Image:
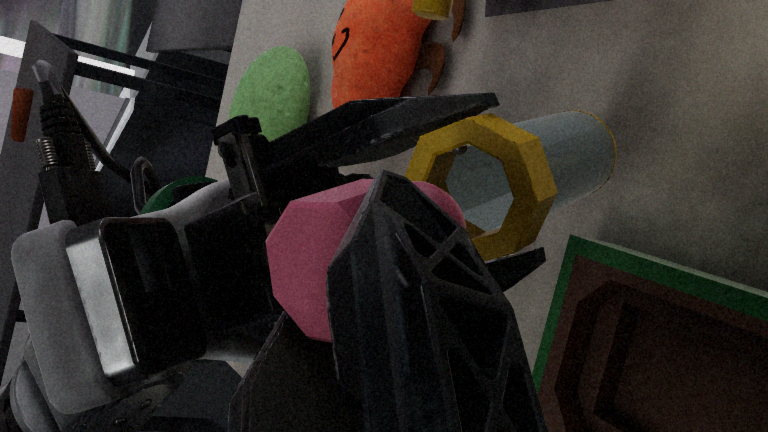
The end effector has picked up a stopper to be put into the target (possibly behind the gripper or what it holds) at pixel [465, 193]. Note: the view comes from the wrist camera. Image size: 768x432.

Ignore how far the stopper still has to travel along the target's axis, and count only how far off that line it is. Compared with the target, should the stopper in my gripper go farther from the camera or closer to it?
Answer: It should go farther from the camera.

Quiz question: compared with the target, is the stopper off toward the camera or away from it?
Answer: Toward it

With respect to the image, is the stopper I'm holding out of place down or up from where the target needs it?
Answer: down

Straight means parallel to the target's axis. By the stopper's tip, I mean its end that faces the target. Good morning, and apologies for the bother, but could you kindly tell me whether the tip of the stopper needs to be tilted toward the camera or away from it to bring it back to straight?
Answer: Away
